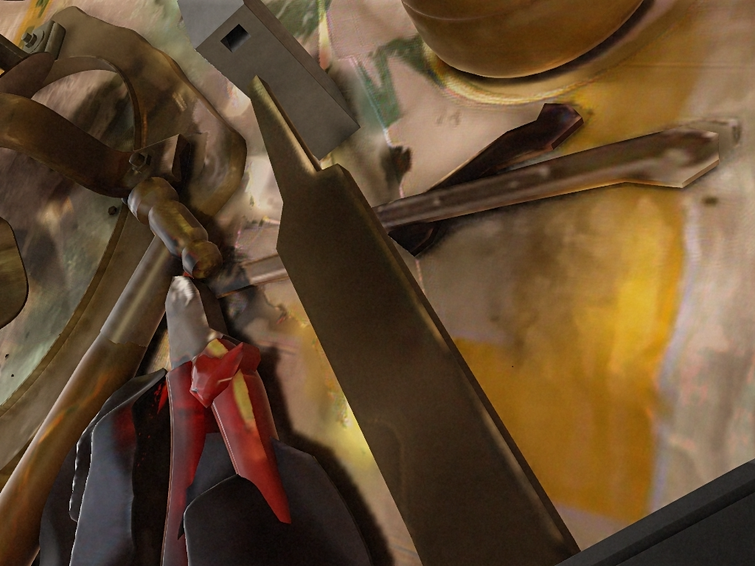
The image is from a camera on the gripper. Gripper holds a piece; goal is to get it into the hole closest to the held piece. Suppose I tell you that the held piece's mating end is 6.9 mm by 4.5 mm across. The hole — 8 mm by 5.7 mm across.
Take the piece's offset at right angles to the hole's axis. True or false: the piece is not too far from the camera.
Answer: False
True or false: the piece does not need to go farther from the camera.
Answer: True
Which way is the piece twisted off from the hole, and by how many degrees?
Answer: Counterclockwise, 5°
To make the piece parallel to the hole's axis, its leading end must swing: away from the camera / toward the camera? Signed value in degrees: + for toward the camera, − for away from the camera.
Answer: 1
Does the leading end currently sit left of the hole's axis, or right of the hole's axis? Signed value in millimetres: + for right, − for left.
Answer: 0.3
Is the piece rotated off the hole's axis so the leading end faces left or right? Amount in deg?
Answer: Left, 1°
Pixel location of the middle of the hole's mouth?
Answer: (235, 38)
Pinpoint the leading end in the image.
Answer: (256, 84)
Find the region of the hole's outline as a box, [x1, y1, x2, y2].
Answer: [219, 23, 251, 53]
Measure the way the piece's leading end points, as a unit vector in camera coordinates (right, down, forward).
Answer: [-0.37, -0.73, 0.57]
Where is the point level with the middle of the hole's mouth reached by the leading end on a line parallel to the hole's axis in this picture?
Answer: (242, 51)
